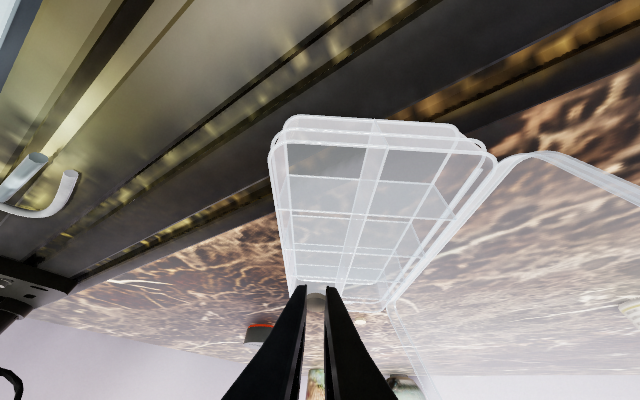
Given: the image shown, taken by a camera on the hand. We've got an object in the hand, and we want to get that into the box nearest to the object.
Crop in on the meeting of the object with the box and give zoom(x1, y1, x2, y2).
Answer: zoom(260, 210, 390, 340)
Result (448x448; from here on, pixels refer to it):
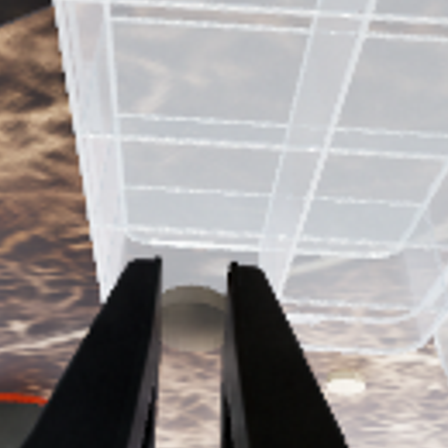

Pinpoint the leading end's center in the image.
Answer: (194, 302)

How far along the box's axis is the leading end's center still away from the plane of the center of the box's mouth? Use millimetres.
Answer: 8.5 mm

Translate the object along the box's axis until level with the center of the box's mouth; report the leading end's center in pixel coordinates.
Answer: (197, 244)

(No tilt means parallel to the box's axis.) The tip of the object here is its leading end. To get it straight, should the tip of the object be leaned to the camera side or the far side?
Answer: Lean it 12° to the camera side.

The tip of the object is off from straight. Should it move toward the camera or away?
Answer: toward

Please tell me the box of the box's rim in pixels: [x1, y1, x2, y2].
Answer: [82, 136, 321, 237]

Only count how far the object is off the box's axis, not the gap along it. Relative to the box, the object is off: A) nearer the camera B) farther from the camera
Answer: B

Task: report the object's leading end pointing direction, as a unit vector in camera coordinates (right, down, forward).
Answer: [0.05, -0.51, 0.86]

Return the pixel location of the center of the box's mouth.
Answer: (197, 191)

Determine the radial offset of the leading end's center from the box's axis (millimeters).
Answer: 16.6 mm
